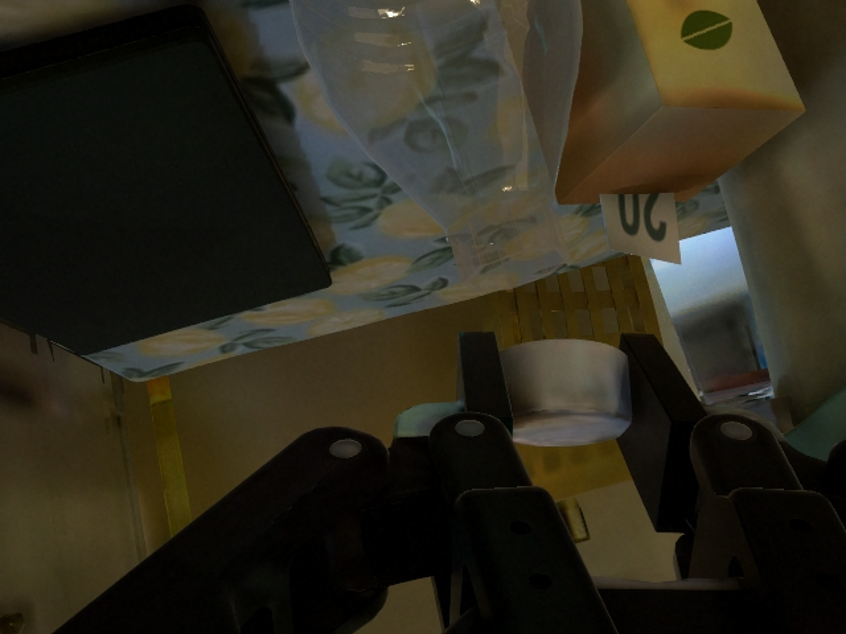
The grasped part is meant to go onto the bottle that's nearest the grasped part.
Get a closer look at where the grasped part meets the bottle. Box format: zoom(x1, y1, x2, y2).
zoom(360, 200, 630, 470)
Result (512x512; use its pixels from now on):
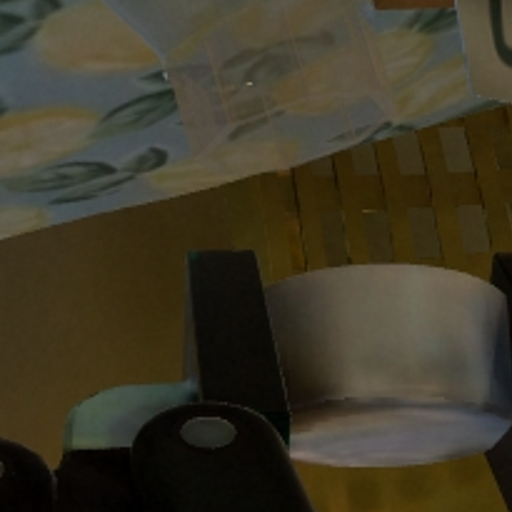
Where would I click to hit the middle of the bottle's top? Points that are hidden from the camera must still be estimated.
(296, 135)
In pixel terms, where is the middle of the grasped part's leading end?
(372, 307)
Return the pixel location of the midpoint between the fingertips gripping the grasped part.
(365, 333)
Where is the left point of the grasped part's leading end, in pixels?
(238, 315)
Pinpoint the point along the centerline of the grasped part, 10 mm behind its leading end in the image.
(377, 399)
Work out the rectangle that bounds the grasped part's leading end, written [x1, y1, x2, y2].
[237, 258, 509, 348]
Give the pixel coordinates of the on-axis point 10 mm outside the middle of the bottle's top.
(321, 220)
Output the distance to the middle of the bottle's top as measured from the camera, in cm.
17.5 cm
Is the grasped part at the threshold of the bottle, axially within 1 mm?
no
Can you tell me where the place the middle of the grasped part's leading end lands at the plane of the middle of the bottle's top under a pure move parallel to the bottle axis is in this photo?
(318, 129)
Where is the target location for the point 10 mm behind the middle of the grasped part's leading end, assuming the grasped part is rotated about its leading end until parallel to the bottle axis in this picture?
(400, 398)
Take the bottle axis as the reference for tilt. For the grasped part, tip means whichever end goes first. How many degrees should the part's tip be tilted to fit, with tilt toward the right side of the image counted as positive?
-13.1°
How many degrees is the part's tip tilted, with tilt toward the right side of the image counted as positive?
13.1°
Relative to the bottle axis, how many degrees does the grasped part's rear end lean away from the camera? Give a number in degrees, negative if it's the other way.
-8.2
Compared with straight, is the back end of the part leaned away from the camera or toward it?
Toward the camera
